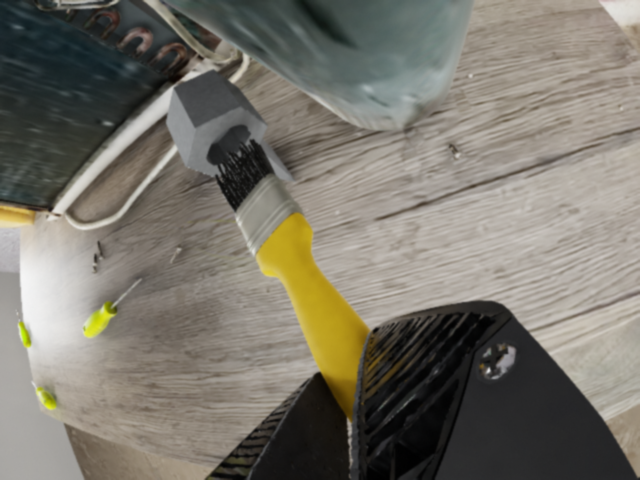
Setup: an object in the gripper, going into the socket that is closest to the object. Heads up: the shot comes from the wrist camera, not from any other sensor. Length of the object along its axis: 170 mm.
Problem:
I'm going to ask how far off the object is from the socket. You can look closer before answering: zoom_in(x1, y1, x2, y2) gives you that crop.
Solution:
zoom_in(70, 30, 350, 310)
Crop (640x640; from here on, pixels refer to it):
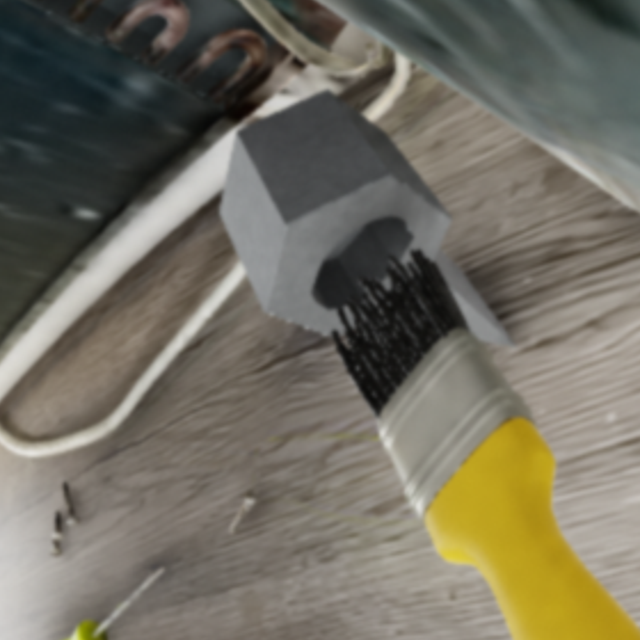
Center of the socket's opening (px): x=360, y=263
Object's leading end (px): x=382, y=303
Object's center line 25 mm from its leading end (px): x=416, y=365
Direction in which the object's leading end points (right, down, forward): [-0.46, -0.67, 0.59]
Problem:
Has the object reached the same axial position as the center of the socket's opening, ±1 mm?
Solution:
No
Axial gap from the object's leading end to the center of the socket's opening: 18 mm
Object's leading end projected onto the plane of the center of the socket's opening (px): x=352, y=253
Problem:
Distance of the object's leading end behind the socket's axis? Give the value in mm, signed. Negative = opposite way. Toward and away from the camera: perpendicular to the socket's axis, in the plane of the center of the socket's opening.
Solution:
-5
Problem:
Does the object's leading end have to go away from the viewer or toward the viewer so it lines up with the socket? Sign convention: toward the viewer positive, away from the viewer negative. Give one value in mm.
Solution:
-5
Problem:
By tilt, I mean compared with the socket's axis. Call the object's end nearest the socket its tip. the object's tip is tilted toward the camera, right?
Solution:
no
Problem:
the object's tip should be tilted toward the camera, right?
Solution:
yes
